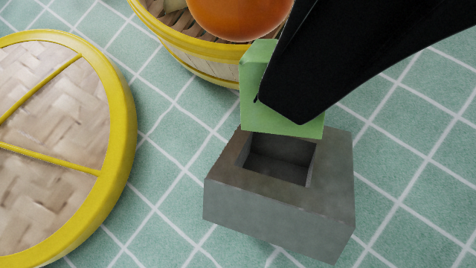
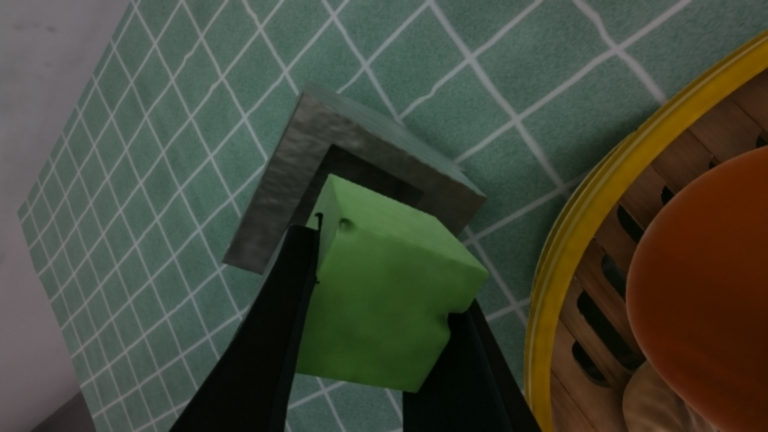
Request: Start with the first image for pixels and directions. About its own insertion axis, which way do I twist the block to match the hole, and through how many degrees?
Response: Clockwise, through 4 degrees.
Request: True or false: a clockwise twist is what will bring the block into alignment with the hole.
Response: True
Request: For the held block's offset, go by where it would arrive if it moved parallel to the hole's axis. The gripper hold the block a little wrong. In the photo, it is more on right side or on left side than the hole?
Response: Left side
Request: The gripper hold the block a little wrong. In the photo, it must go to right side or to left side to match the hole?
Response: Right side
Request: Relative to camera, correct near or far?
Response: Far
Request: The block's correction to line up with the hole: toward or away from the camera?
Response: Away
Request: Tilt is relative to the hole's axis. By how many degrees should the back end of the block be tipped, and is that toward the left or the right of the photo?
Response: 9°, toward the right.
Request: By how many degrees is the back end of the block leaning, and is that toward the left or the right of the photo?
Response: 9°, toward the left.
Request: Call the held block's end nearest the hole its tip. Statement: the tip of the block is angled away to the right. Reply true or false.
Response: true
